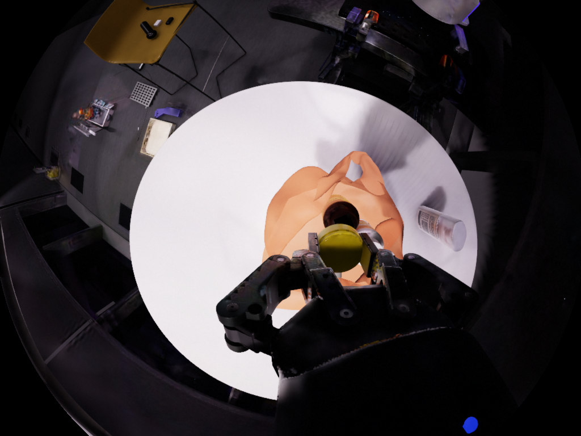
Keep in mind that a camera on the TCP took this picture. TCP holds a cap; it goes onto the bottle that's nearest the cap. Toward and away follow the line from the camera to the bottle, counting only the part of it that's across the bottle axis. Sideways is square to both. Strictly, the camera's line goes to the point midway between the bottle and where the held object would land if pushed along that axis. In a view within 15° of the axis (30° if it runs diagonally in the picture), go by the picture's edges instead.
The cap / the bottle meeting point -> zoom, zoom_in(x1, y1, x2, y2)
zoom_in(280, 190, 390, 300)
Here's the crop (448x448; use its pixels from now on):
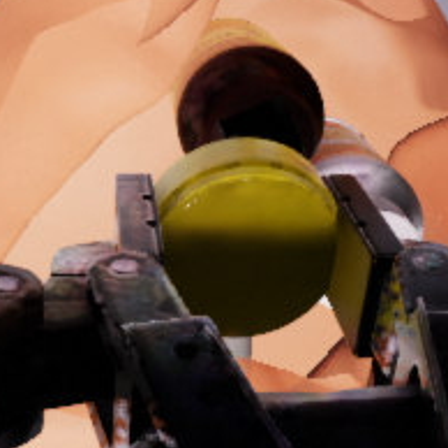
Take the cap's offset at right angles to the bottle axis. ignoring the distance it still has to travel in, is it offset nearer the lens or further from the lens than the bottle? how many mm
nearer the lens, 10.1 mm
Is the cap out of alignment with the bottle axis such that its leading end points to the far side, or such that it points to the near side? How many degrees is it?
near side, 12.1°
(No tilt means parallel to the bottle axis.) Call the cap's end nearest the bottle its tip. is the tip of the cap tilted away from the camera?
no
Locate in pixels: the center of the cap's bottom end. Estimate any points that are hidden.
[236, 224]
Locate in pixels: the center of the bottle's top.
[263, 141]
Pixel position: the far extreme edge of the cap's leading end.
[267, 292]
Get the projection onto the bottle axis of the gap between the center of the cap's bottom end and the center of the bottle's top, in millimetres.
76.8 mm
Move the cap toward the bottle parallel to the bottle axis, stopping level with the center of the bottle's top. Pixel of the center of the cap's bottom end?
[207, 131]
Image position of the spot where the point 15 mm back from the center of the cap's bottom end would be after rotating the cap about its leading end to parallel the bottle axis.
[245, 252]
